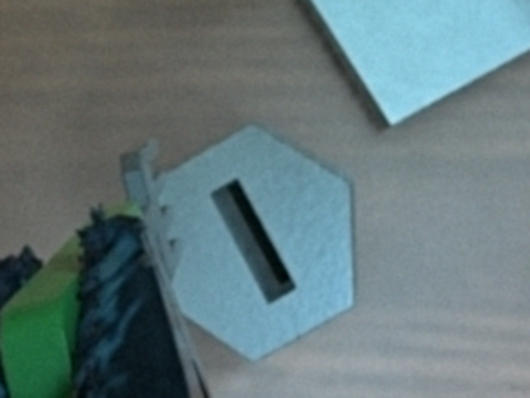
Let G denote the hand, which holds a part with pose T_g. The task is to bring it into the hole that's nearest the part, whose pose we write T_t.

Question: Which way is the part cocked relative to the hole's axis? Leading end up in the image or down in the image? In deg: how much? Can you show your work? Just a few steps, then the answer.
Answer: Leading end at (161, 193)
50 mm back along its center line: (130, 241)
If it were straight, that would be at (95, 215)
The difference has a component of 25.9 px down in the image
At about 7.15 px/mm, that's 25.9 / 7.15 = 3.6 mm
Its tail end leans asin(3.6 / 50) = 4° that way, so its leading end points up in the image
So: Up, 4°
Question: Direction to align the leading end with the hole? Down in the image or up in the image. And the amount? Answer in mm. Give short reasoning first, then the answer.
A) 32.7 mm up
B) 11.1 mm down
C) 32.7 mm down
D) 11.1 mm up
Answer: Leading end at (161, 193), hole at (252, 240)
Gap along the axis ≈ 28.5 mm
Pushed straight in, it lands at (187, 185)
Its miss has a component of 53.7 px up in the image
Scale that way ≈ 4.83 px/mm
Offset = 53.7 / 4.83 = 11.1 mm
So: B
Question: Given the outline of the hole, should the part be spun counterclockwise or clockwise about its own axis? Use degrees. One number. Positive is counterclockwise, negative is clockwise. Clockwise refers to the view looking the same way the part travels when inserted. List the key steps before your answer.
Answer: Across its leading end, its midline runs from (148, 141) to (174, 246)
Matched to the hole, that would run from (136, 146) to (187, 241)
So it's rolled about 15° clockwise
So: 15
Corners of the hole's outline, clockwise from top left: (208, 193), (237, 176), (297, 288), (268, 305)
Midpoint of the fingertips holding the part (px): (72, 253)
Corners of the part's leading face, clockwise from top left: (139, 143), (157, 139), (183, 244), (165, 249)
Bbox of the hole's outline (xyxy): [208, 176, 297, 305]
